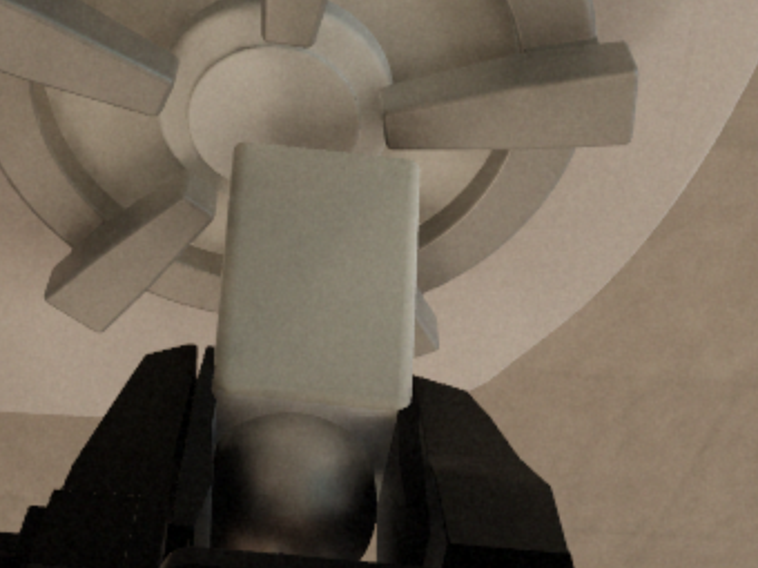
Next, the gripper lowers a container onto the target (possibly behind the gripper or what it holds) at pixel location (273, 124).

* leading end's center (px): (317, 220)
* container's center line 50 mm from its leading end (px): (304, 424)
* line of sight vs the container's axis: 41°
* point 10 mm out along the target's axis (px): (270, 154)
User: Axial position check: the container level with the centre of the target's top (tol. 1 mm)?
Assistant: no
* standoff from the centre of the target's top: 21.1 mm
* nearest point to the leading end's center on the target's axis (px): (267, 189)
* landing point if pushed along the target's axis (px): (319, 155)
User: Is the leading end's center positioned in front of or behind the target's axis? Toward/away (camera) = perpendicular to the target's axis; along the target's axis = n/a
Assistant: behind
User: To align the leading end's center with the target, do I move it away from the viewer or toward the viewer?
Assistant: toward
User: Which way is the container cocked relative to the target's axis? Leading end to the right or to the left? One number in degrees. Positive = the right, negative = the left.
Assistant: 1
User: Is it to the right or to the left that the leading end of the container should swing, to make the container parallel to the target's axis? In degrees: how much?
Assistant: left, 1°
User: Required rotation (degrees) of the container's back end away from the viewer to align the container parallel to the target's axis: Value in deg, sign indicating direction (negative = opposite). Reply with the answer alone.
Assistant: 0
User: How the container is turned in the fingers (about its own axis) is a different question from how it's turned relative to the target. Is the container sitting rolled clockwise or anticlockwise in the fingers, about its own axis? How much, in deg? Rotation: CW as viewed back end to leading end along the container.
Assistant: clockwise, 2°
